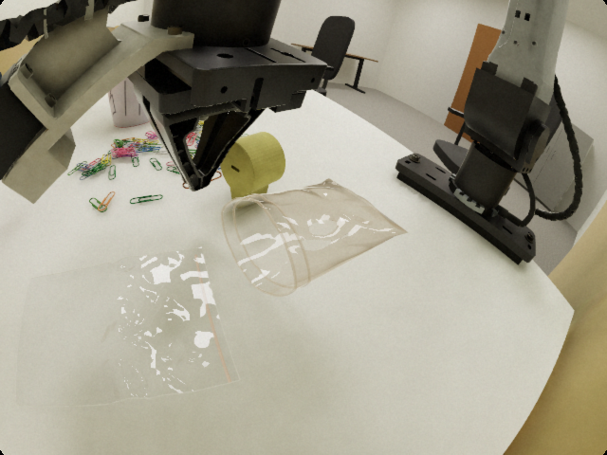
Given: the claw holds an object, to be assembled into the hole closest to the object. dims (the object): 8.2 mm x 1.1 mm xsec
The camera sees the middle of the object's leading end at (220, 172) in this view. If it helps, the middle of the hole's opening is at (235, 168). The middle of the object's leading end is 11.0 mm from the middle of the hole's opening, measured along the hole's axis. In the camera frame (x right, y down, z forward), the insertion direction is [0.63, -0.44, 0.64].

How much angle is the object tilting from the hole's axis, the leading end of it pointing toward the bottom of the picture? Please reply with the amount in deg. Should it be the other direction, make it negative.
1
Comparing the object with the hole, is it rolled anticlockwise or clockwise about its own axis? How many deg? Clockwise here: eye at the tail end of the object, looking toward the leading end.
Can't tell exactly from this view: probably between 31° clockwise and 8° anticlockwise. I'd look again from closer, or from another side.
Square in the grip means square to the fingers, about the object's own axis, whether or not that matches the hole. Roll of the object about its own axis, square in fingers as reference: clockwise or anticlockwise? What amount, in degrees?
Unclear from this view: somewhere between 24° clockwise and 16° anticlockwise. A closer look or another angle would help.
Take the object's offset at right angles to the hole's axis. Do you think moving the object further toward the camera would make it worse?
No
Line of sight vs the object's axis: 60°
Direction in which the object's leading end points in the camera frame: [0.63, -0.41, 0.66]
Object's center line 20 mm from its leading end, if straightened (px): (197, 182)
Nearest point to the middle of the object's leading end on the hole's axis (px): (223, 173)
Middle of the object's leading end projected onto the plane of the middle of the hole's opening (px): (232, 168)
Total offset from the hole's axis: 3 mm
